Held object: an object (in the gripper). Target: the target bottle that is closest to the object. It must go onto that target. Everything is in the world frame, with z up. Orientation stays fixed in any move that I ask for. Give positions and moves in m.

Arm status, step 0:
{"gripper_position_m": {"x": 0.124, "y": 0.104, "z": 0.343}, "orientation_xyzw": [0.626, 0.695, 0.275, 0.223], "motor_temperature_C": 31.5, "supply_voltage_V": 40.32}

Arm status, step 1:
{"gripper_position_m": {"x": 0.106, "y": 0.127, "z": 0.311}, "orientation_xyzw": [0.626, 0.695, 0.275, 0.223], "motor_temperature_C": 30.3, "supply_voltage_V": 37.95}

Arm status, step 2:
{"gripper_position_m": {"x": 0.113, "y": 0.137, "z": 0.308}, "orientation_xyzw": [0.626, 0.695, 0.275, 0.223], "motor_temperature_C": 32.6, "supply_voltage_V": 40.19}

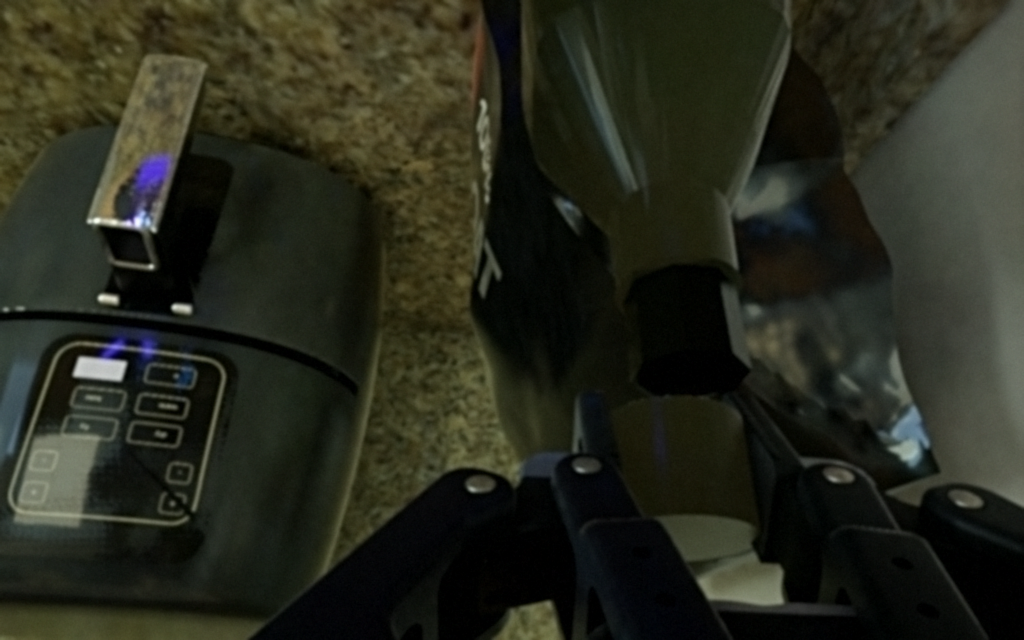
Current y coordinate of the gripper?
0.137

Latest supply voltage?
40.19 V

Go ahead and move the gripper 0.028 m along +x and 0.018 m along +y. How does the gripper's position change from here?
{"x": 0.028, "y": 0.018, "z": 0.000}
